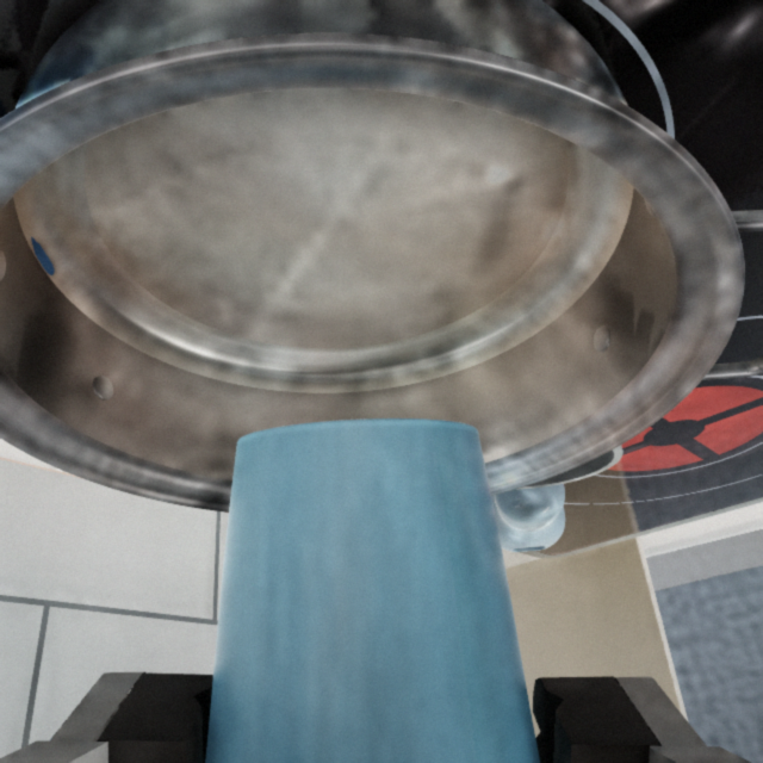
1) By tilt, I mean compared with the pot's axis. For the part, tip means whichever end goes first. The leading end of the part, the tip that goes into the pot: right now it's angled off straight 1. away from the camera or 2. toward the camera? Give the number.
2
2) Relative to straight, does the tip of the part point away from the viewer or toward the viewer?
toward
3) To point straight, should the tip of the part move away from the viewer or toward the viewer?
away
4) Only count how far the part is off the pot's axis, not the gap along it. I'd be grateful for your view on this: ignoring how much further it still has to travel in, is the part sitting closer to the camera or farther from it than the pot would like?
farther
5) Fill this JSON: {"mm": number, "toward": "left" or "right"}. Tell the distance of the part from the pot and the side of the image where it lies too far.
{"mm": 4, "toward": "right"}
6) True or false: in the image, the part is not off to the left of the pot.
True
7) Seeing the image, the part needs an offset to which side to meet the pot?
The left
